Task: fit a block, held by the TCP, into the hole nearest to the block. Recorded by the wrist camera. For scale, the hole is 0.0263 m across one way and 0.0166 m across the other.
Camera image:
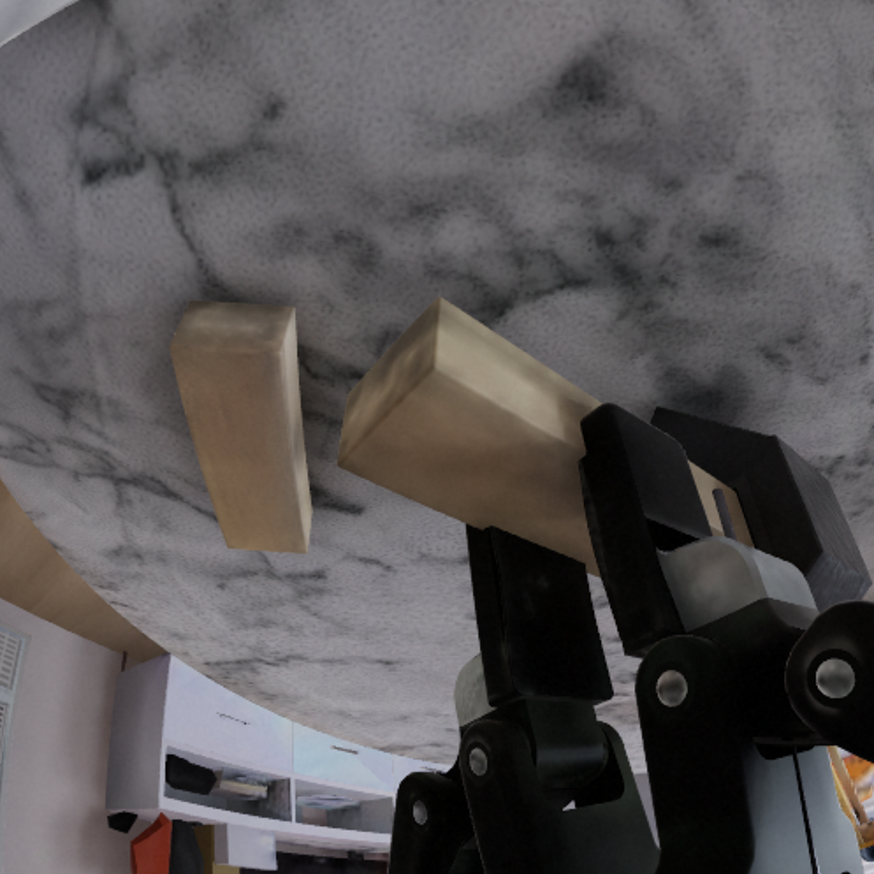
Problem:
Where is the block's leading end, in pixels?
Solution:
x=698, y=547
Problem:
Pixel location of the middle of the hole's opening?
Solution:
x=697, y=547
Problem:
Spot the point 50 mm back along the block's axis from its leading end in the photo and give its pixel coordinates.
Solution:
x=517, y=453
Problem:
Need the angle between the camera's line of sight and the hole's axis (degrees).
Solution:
38.6 deg
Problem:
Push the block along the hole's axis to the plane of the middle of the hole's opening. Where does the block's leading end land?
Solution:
x=707, y=551
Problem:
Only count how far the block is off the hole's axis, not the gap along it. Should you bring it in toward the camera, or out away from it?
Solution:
Out away from it
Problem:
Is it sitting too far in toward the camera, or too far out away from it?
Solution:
Too far in toward the camera
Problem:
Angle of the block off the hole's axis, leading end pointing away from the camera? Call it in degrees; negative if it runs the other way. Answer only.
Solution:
-1.0
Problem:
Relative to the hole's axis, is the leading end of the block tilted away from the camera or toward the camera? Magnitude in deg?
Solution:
toward, 1.0 deg
